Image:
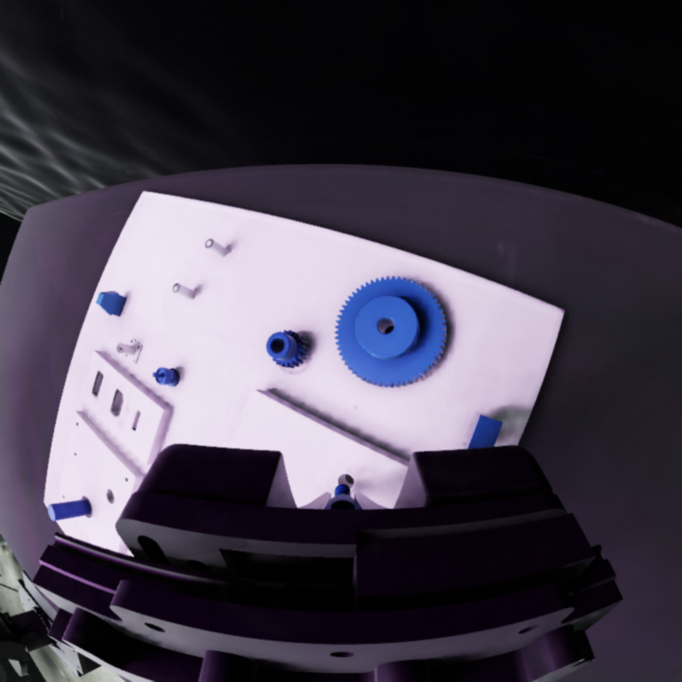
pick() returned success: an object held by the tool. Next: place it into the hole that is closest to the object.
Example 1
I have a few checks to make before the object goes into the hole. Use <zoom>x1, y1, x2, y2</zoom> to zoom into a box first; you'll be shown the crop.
<zoom>280, 450, 380, 550</zoom>
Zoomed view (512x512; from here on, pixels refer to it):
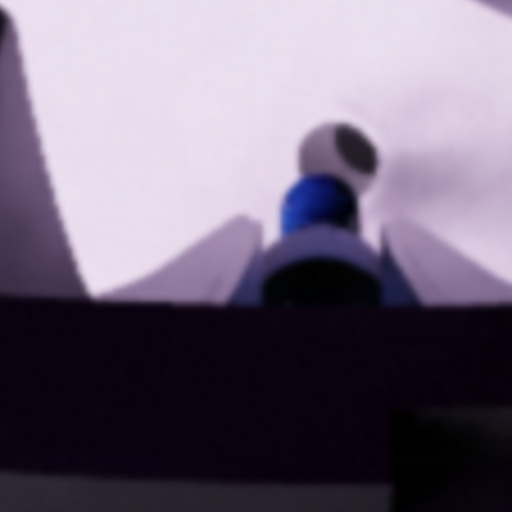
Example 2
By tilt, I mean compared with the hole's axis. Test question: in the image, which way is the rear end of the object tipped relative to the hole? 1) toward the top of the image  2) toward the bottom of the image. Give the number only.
2
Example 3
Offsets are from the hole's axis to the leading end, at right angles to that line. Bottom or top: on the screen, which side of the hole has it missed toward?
bottom
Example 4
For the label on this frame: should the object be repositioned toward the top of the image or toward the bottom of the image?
Top
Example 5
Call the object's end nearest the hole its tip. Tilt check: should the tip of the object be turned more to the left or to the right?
right
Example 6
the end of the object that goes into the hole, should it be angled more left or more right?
right
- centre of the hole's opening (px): (337, 162)
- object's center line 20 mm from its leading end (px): (320, 285)
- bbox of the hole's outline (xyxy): [298, 122, 377, 201]
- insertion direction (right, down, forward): [0.29, 0.18, 0.94]
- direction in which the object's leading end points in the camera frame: [0.00, 0.06, 1.00]
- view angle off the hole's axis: 20°
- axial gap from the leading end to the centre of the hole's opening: 9 mm
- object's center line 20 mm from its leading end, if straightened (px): (256, 257)
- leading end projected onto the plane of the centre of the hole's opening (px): (344, 189)
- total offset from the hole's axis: 3 mm
